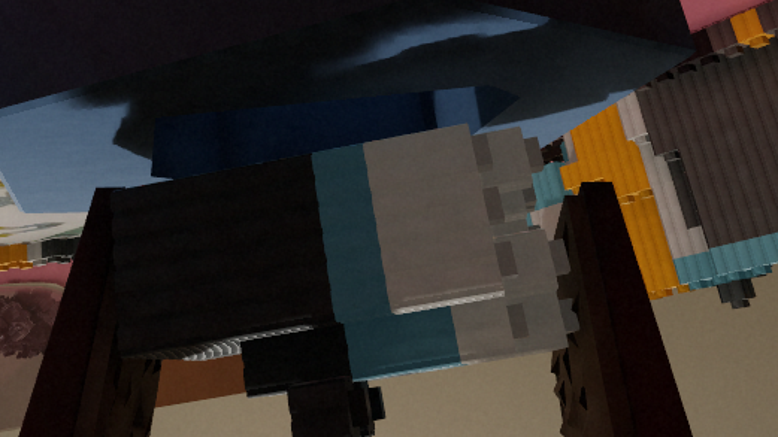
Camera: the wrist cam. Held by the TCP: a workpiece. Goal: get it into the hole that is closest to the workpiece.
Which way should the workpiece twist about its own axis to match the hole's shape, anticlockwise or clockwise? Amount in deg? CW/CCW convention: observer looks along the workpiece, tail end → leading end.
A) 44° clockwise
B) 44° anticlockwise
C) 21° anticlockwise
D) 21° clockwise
D
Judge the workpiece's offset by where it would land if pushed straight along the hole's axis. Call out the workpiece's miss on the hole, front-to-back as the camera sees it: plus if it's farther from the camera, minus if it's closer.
-9.0 mm
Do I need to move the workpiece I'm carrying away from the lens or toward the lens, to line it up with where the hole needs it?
I need to move it away from the lens.
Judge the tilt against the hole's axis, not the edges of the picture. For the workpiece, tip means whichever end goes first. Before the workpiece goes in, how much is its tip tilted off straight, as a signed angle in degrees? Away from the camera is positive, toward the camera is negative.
+2°
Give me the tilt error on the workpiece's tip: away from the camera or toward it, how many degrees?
Away from the camera, 2°
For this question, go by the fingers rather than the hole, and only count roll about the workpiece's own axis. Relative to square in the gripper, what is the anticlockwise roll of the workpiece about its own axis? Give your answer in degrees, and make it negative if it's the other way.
7
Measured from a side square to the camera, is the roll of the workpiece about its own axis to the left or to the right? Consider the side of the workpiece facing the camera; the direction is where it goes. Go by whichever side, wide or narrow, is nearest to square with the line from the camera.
Left
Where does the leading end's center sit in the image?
(347, 184)
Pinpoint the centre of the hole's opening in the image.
(326, 142)
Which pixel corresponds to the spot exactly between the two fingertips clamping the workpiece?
(353, 243)
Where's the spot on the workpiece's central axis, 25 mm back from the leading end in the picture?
(380, 395)
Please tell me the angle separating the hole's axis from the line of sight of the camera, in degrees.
77°
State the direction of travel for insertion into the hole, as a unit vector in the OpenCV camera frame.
[-0.16, -0.92, 0.37]
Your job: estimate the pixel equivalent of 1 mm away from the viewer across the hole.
1.6
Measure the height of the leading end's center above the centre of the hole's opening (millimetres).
7.8 mm
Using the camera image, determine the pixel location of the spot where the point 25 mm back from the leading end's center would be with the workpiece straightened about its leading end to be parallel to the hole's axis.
(382, 395)
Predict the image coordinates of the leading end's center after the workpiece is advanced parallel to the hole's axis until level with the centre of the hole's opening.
(337, 124)
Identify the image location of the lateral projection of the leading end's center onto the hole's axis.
(335, 198)
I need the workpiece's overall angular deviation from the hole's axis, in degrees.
2°
